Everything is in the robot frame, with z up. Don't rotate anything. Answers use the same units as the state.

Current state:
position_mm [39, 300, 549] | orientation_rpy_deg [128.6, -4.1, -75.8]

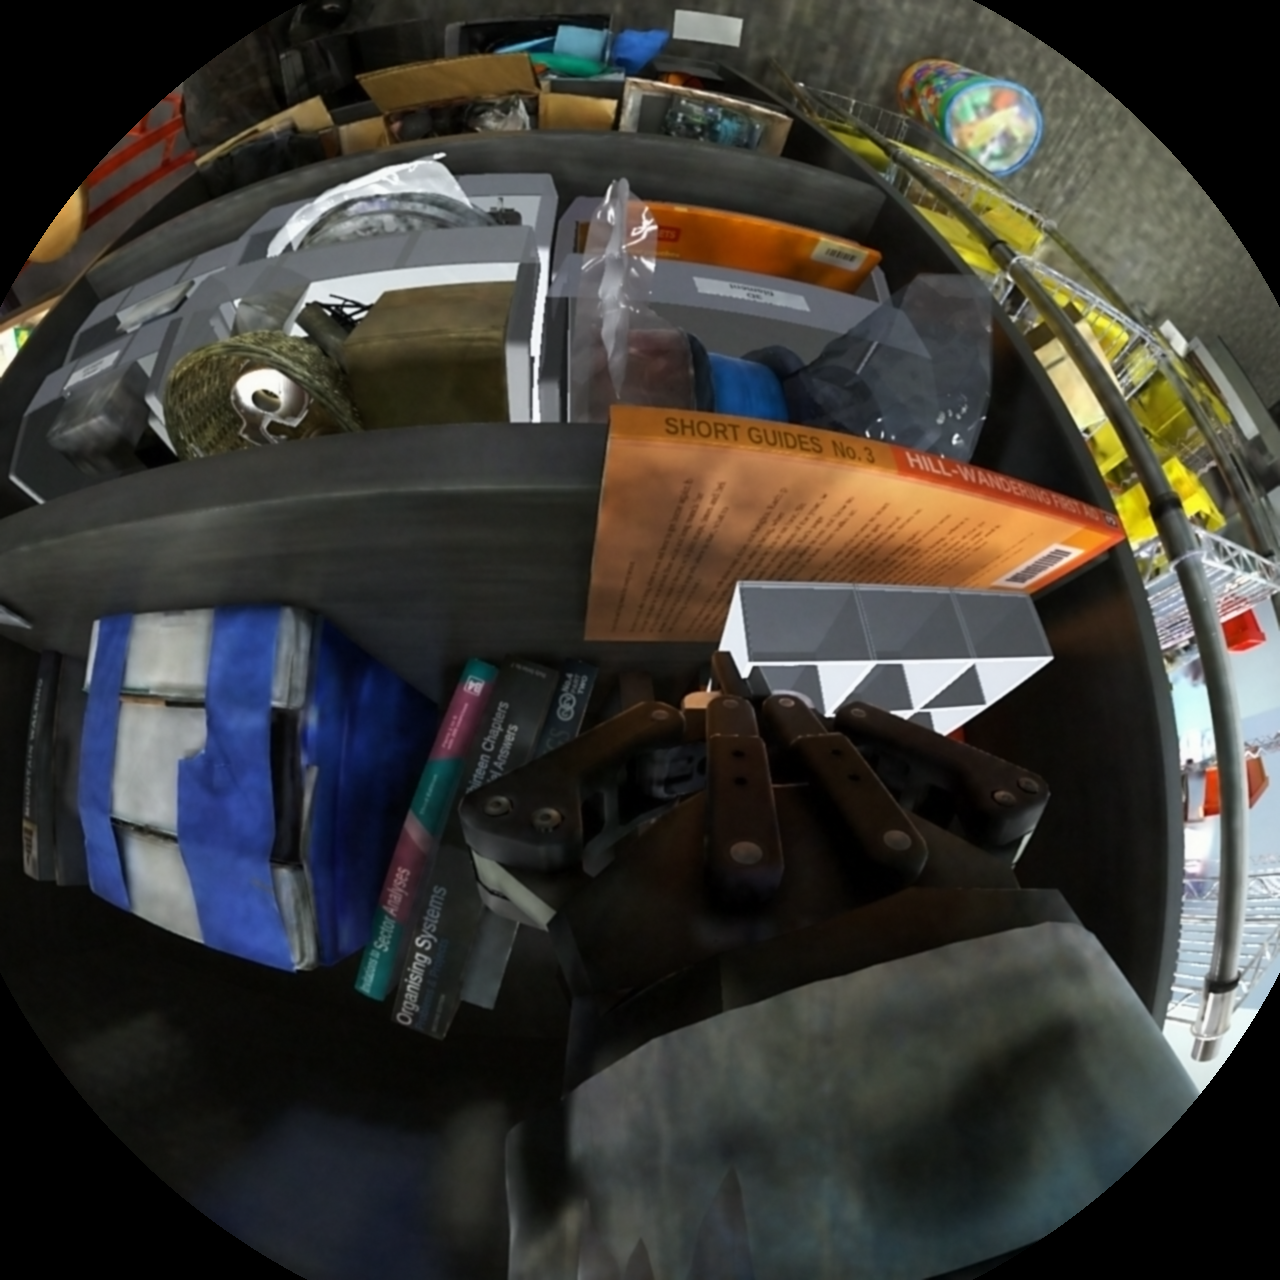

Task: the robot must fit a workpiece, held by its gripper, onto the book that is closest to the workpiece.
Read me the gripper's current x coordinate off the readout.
39 mm
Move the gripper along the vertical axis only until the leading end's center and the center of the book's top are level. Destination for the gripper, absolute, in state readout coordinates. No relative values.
[39, 300, 527]
